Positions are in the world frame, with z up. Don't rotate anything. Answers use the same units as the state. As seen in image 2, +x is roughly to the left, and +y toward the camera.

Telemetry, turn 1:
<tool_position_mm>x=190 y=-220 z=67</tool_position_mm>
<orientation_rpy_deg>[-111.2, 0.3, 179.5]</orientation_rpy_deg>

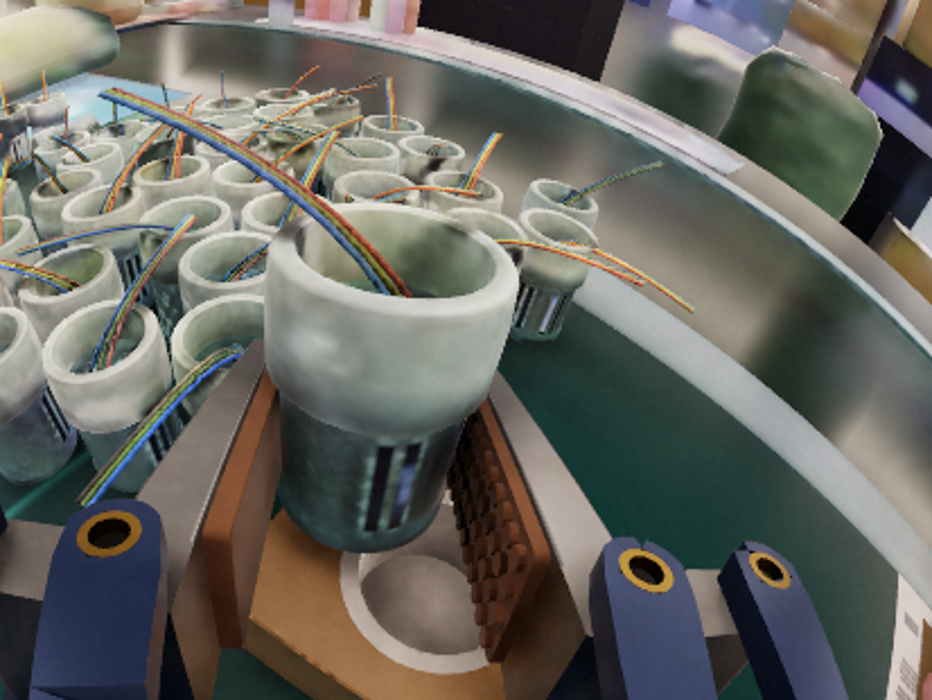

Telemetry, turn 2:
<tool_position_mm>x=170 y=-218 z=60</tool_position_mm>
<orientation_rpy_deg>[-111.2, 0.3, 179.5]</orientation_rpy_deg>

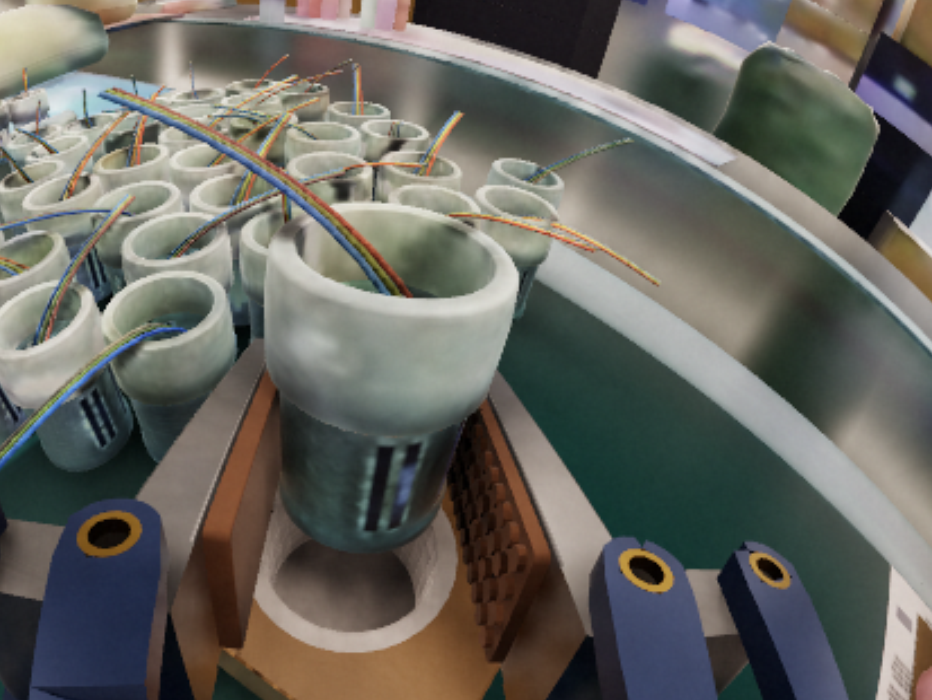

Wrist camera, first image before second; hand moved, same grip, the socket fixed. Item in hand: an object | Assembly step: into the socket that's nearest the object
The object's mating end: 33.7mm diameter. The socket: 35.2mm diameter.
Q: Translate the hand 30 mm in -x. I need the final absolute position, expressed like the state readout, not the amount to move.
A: x=140 y=-218 z=60
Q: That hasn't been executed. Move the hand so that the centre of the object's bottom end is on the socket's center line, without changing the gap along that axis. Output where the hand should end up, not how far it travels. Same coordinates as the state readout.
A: x=171 y=-205 z=60
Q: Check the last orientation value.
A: [-111.2, 0.3, 179.5]
